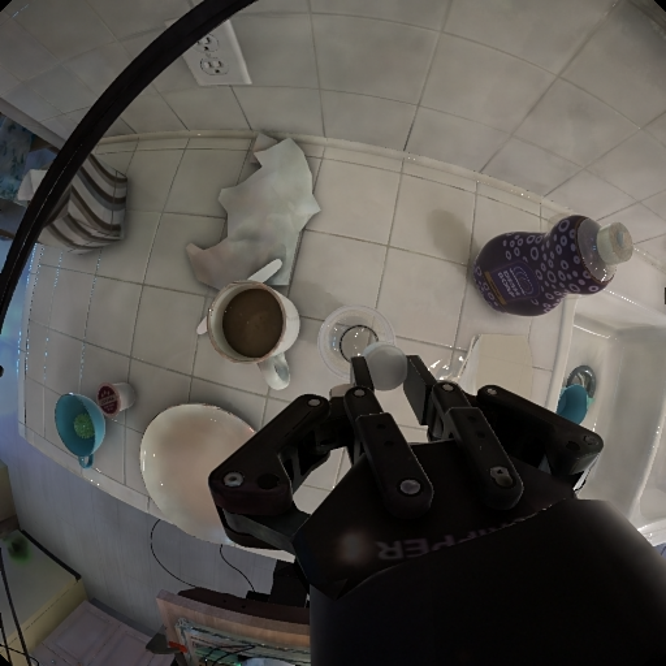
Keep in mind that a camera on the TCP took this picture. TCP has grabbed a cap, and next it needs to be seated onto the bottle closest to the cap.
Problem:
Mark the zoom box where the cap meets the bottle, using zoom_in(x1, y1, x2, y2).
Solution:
zoom_in(310, 310, 450, 450)
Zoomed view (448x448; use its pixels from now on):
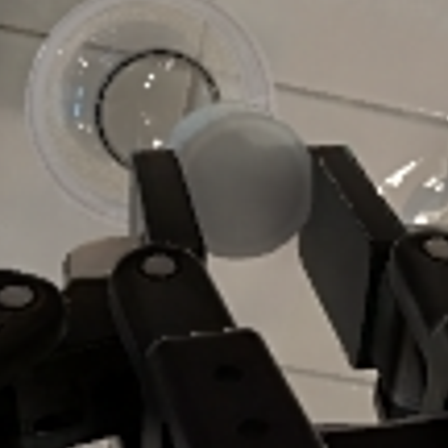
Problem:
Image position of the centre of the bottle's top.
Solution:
(160, 114)
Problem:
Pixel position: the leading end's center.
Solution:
(228, 173)
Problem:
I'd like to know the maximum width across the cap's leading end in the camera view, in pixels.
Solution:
147
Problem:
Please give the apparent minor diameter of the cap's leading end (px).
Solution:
140
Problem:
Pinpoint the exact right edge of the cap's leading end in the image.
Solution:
(299, 171)
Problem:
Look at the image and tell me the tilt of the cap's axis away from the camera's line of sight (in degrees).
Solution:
16
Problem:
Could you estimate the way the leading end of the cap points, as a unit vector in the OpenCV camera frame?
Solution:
[-0.05, -0.09, 0.99]
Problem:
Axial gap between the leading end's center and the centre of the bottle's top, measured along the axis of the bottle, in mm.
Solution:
Hard to tell from nearly end-on: about 11 to 32 mm. A side view would settle it.
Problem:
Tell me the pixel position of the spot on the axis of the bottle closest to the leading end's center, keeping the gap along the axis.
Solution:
(166, 120)
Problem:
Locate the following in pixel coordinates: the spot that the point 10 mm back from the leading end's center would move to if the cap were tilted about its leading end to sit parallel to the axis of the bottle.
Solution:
(235, 179)
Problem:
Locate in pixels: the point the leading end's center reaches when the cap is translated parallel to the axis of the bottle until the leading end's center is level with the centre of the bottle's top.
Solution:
(214, 160)
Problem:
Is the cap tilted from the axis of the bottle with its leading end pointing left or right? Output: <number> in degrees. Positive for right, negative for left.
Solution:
-5
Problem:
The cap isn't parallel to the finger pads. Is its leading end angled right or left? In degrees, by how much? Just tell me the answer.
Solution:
1° left
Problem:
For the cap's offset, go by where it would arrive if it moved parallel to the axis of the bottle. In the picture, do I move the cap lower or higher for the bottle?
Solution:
Move it higher in the picture.
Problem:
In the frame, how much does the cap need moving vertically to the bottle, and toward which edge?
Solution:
9.3 mm, toward the top edge
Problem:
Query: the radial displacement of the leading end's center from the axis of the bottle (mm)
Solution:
14.4
